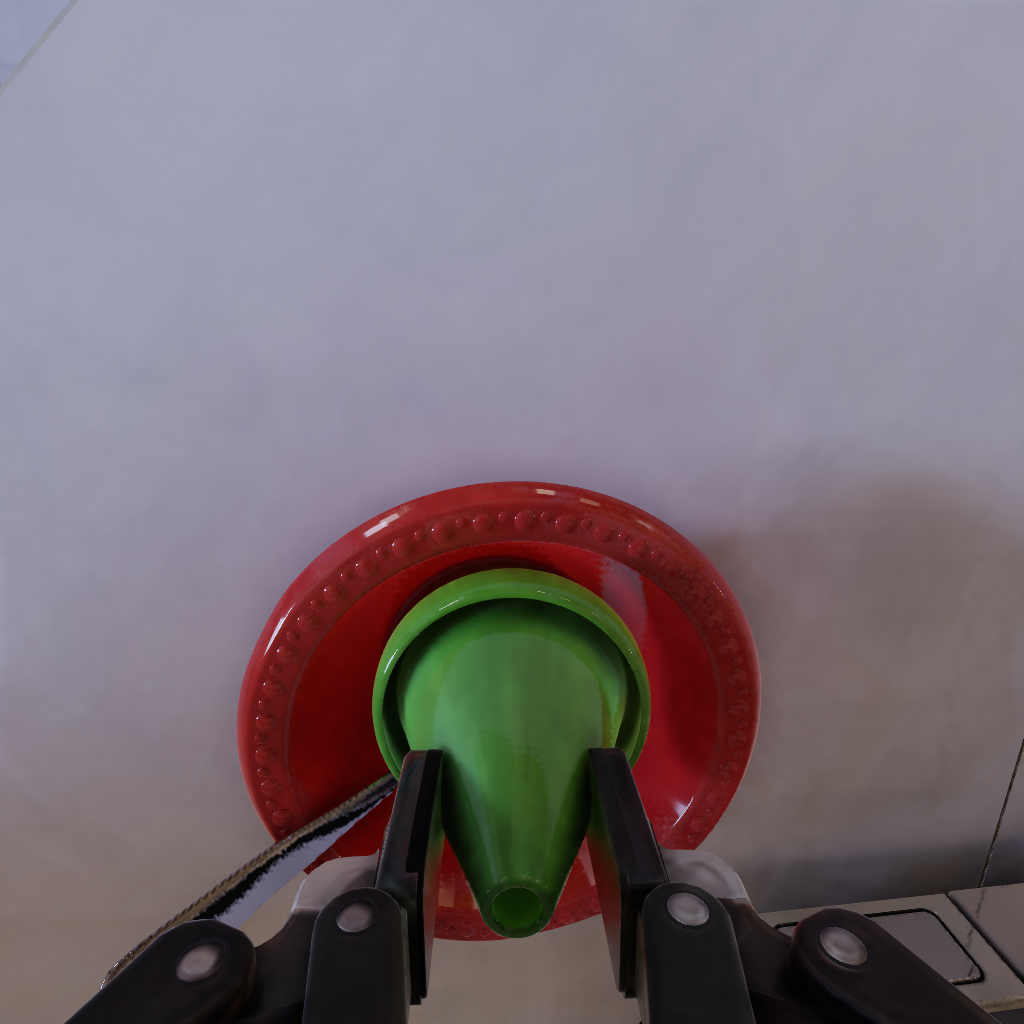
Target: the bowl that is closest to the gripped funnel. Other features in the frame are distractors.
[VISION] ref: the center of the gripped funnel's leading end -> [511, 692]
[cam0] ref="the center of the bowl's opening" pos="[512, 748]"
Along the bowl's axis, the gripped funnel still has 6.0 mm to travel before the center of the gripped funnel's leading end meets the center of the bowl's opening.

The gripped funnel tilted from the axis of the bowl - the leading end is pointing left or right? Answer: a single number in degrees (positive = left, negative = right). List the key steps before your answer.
Leading end at [511, 692]
50 mm back along its center line: [516, 826]
If it were straight, that would be at [542, 841]
The difference has a component of 22.7 px left
At about 5.31 px/mm, that's 22.7 / 5.31 = 4.3 mm
Its tail end leans asin(4.3 / 50) = 5° that way, so its leading end points right
Final answer: -5
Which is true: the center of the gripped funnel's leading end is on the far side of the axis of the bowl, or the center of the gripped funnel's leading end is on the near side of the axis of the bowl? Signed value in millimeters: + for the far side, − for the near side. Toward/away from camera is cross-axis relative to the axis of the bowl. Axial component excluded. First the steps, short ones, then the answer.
Leading end at [511, 692], bowl at [512, 748]
Gap along the axis ≈ 6.0 mm
Pushed straight in, it lands at [509, 680]
Its miss has a component of 67.6 px to the near side
Scale that way ≈ 3.08 px/mm
Offset = 67.6 / 3.08 = 21.9 mm
Final answer: -21.9
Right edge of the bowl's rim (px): [741, 699]
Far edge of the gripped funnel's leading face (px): [532, 806]
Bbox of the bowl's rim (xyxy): [267, 522, 738, 929]
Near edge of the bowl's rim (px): [468, 527]
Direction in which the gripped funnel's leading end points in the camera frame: [-0.02, -0.23, 0.97]
